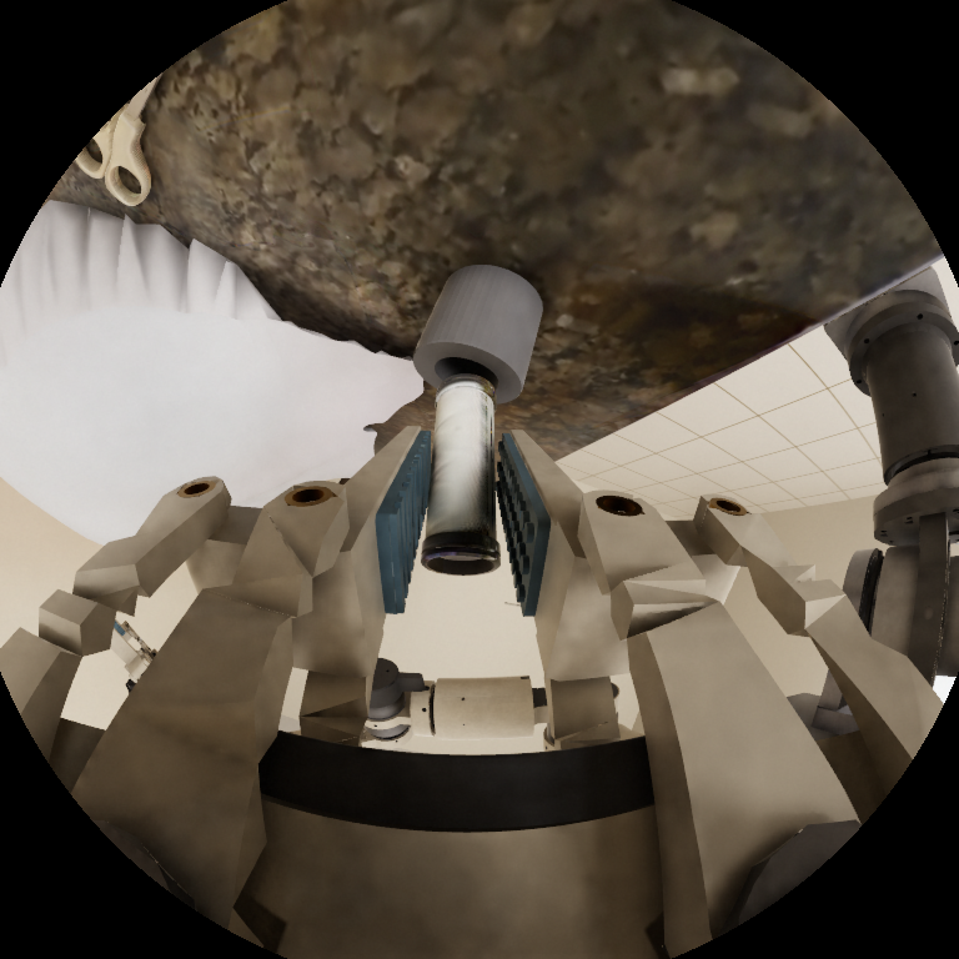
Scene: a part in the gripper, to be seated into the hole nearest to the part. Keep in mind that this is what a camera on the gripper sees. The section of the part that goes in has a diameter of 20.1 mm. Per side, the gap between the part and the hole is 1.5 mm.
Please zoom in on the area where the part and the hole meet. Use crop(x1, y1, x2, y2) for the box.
crop(310, 300, 660, 650)
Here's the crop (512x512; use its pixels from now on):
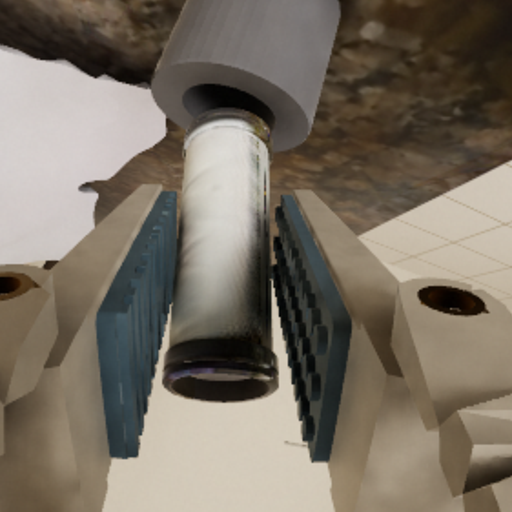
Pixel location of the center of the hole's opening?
(228, 112)
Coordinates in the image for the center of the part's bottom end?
(228, 138)
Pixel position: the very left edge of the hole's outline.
(181, 97)
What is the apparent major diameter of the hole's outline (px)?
97 px
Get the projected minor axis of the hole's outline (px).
46 px
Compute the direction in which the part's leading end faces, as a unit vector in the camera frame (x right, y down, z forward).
[0.00, -0.86, 0.52]
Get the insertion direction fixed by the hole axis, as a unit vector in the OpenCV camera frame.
[0.27, -0.94, 0.23]
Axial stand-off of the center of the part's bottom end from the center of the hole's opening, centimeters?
0.71 cm
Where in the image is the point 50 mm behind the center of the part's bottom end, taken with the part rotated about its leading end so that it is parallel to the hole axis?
(161, 350)
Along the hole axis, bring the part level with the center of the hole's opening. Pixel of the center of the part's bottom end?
(237, 113)
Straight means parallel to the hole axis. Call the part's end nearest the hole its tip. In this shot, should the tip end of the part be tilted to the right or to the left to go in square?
It should be tilted to the right.
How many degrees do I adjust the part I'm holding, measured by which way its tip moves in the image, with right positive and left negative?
11.3°
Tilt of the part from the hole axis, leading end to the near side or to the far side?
far side
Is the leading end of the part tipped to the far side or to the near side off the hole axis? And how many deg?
far side, 20.3°
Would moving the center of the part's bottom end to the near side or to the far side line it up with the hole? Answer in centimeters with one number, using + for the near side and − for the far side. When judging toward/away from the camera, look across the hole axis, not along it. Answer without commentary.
-0.08
